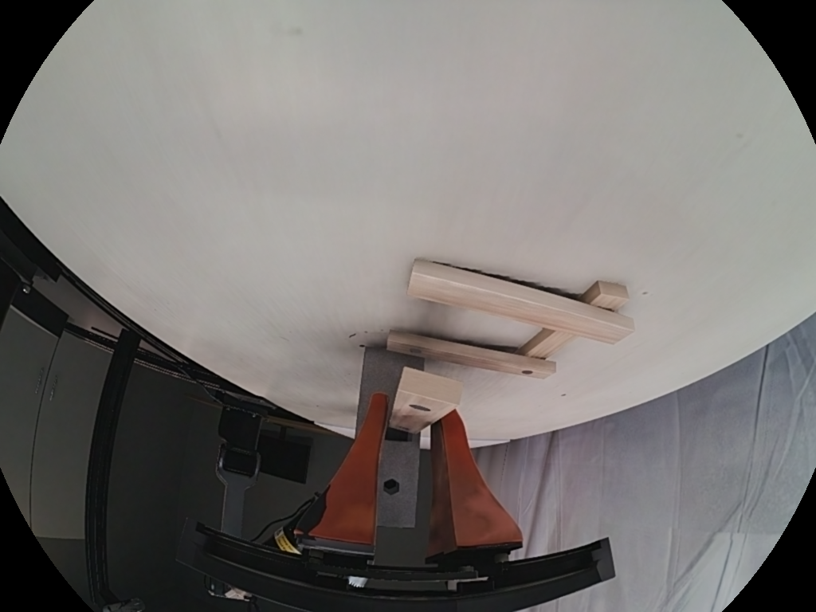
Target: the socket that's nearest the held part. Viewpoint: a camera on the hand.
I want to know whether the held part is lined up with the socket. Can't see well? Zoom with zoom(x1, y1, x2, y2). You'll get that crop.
zoom(350, 380, 450, 480)
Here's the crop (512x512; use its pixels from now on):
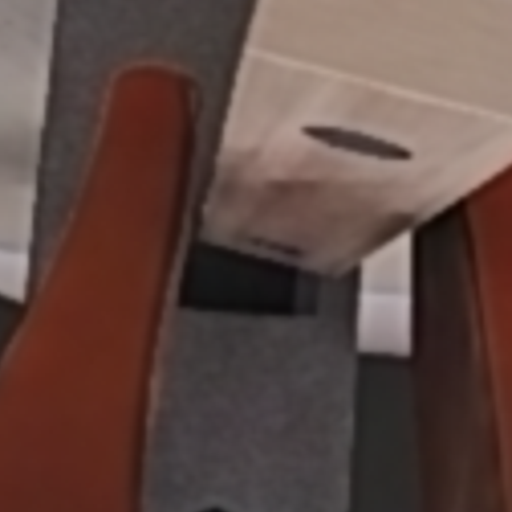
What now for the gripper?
Twist the held part 11° counterclockwise, as seen from its back end. Move the held part 0.0049 m left and 0.0046 m down in the image. Then guide it straight in.
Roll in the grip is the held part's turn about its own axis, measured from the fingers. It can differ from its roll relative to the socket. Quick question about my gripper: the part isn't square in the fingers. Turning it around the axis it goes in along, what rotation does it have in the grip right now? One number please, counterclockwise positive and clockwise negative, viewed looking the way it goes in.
-11°
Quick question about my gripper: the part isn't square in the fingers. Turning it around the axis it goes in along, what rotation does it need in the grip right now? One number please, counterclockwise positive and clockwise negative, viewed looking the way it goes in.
11°
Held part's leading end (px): (275, 230)
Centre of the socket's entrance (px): (233, 269)
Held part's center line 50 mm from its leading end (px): (312, 177)
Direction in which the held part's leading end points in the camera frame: [-0.08, 0.47, 0.88]
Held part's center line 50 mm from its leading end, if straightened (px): (321, 182)
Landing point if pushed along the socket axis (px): (272, 233)
